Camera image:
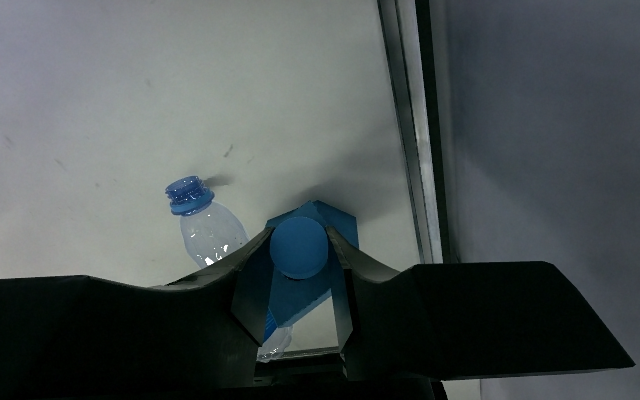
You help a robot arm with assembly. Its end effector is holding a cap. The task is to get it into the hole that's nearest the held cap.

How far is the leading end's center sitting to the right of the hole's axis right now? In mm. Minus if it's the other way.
8
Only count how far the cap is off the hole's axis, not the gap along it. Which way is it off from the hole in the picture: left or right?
Right
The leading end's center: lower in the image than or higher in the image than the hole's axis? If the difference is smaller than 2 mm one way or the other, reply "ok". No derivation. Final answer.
lower
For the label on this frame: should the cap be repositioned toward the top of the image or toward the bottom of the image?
Top
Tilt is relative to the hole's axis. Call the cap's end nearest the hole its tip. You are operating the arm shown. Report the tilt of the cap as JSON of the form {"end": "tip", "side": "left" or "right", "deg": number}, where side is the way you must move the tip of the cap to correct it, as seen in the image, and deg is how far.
{"end": "tip", "side": "right", "deg": 10.6}
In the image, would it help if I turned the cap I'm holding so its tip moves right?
Yes
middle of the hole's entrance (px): x=298, y=252
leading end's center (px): x=300, y=250
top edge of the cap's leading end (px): x=301, y=224
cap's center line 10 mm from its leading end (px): x=298, y=244
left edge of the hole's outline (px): x=273, y=253
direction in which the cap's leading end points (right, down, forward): [0.03, 0.49, 0.87]
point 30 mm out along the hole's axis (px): x=282, y=240
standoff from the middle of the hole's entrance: 22 mm
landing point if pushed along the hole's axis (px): x=310, y=258
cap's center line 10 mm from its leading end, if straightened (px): x=295, y=245
